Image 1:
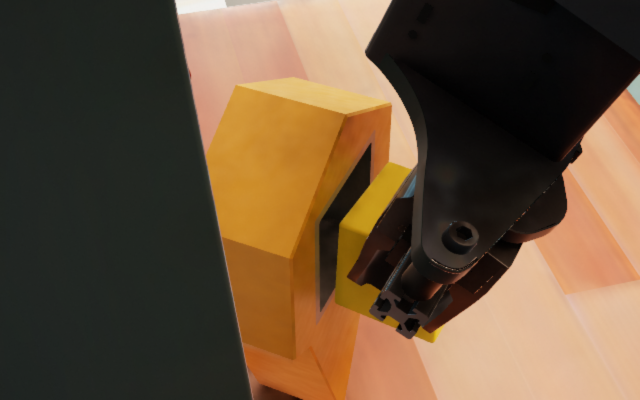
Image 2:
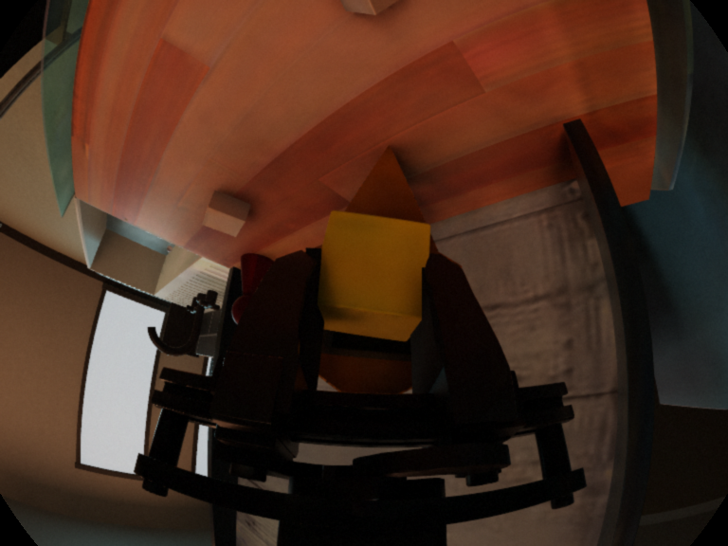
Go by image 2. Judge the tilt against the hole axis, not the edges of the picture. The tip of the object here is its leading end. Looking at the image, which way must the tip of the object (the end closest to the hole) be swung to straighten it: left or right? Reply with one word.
right
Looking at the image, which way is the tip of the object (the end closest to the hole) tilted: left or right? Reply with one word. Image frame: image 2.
left
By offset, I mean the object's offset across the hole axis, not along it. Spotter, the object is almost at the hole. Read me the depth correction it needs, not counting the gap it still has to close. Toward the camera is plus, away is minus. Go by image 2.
+2.3 mm
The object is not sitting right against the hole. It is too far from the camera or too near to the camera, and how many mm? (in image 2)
Too far from the camera, by 2.3 mm.
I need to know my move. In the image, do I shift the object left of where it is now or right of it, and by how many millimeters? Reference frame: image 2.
Right of it, 1.6 mm
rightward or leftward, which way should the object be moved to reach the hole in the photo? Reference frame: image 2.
rightward
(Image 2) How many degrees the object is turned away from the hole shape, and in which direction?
3° clockwise
